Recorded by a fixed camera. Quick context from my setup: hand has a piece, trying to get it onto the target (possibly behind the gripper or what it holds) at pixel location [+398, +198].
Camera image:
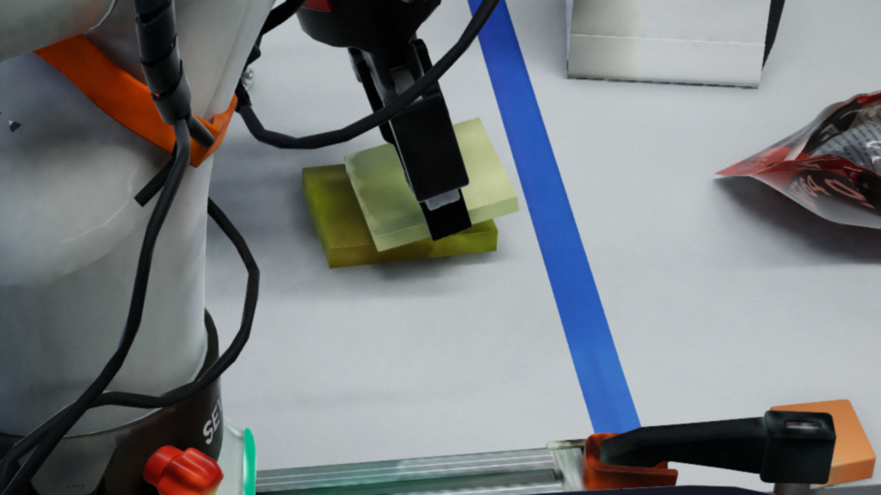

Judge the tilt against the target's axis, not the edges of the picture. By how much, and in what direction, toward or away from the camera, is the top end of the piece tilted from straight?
3° toward the camera

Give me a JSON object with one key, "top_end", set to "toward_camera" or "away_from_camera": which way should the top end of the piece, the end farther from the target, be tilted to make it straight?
{"top_end": "away_from_camera"}

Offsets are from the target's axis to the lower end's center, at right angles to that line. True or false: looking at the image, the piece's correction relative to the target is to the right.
False

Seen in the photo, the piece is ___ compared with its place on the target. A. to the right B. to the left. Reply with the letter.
A

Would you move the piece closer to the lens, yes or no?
No

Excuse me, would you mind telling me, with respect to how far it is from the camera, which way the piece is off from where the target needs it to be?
Too near the camera

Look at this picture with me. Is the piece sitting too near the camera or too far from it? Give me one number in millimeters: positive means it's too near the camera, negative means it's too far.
+15.9 mm

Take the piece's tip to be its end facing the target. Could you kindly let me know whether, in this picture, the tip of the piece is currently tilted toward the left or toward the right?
The tip is tilted toward the right.

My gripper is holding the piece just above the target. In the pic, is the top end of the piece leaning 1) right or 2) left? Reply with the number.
2
